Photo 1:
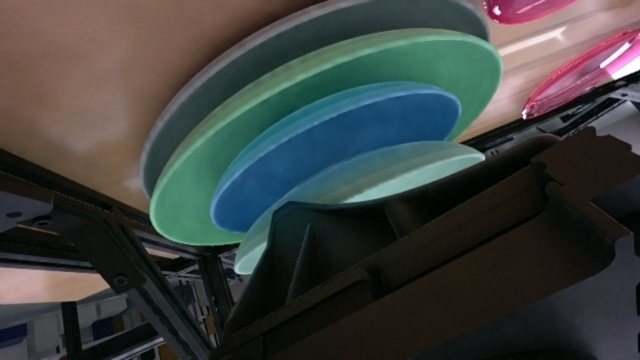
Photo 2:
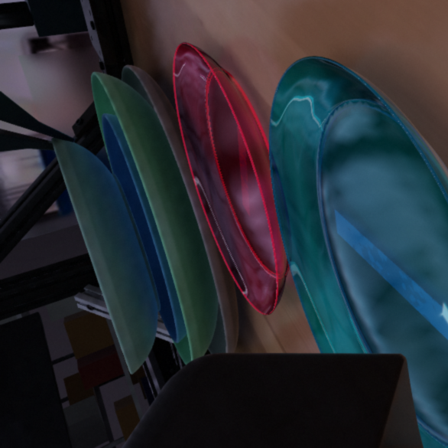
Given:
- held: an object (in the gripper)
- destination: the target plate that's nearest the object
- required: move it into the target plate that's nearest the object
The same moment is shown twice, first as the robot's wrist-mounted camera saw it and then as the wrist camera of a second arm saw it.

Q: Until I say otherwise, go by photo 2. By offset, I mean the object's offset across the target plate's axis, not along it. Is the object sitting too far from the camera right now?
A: Yes
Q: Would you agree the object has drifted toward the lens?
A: No
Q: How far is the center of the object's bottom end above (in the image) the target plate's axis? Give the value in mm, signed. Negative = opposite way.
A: -10
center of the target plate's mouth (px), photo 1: (339, 179)
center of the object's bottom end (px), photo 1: (342, 185)
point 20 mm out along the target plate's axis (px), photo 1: (350, 201)
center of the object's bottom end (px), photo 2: (138, 241)
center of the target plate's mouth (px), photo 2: (139, 229)
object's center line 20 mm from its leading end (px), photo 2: (111, 250)
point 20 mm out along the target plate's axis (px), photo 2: (111, 237)
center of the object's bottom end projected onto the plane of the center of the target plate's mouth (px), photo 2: (142, 240)
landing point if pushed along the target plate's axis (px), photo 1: (341, 183)
